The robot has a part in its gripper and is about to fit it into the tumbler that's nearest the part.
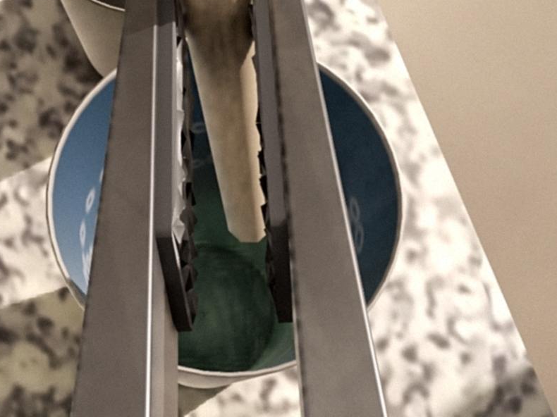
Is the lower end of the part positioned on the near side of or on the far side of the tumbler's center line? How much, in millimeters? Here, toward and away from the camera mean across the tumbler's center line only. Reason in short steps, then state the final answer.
Lower end at (249, 222), tumbler at (227, 193)
Gap along the axis ≈ 1.7 mm
Pushed straight in, it lands at (249, 224)
Its miss has a component of 24.6 px to the near side
Scale that way ≈ 3.85 px/mm
Offset = 24.6 / 3.85 = 6.4 mm
So: 6.4 mm to the near side

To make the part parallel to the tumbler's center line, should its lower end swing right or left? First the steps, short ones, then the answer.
Lower end at (249, 222)
50 mm back along its center line: (239, 151)
If it were straight, that would be at (268, 149)
The difference has a component of 28.6 px left
At about 4.95 px/mm, that's 28.6 / 4.95 = 5.8 mm
Its upper end leans asin(5.8 / 50) = 7° that way, so its lower end points right
So: Left

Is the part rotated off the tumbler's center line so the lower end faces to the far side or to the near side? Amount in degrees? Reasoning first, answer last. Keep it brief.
Lower end at (249, 222)
50 mm back along its center line: (239, 151)
If it were straight, that would be at (268, 149)
The difference has a component of 8.0 px to the near side
At about 4.61 px/mm, that's 8.0 / 4.61 = 1.7 mm
Its upper end leans asin(1.7 / 50) = 2° that way, so its lower end points to the far side
So: 2° to the far side

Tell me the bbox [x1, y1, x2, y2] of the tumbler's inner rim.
[50, 38, 398, 372]

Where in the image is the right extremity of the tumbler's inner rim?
(398, 232)

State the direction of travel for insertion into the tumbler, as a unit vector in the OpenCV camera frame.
[-0.07, 0.42, 0.91]

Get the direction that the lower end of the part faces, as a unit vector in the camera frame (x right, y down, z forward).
[0.05, 0.41, 0.91]
